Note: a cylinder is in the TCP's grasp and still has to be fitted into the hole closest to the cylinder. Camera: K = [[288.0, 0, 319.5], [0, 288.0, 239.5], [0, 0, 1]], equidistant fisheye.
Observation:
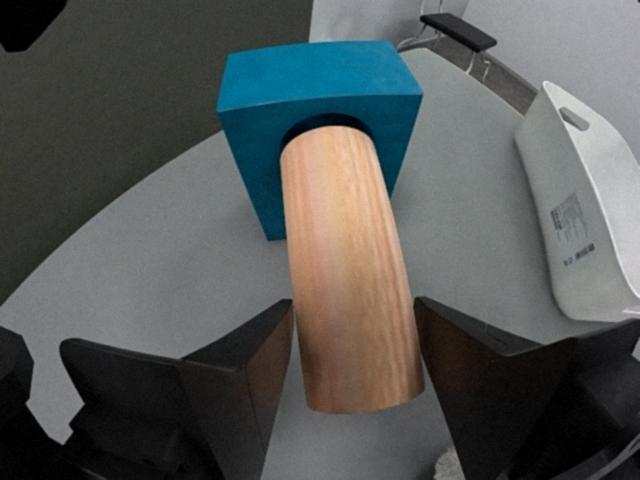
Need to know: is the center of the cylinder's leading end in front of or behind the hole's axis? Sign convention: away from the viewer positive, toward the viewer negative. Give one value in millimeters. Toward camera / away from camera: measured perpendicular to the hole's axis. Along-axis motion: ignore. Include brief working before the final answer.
Leading end at [327, 157], hole at [327, 150]
Gap along the axis ≈ 4.6 mm
Pushed straight in, it lands at [326, 150]
Its miss has a component of 0.3 px away from the viewer
Scale that way ≈ 1.43 px/mm
Offset = 0.3 / 1.43 = 0.2 mm
So: 0.2
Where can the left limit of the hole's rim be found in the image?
[280, 159]
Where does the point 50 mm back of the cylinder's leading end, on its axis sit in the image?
[346, 263]
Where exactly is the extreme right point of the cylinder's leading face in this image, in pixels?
[374, 150]
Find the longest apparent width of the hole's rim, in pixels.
97 px
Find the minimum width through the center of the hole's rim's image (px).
65 px
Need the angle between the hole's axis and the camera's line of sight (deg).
47°
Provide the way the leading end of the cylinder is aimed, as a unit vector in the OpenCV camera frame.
[-0.13, -0.93, 0.34]
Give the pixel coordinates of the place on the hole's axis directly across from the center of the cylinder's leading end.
[328, 157]
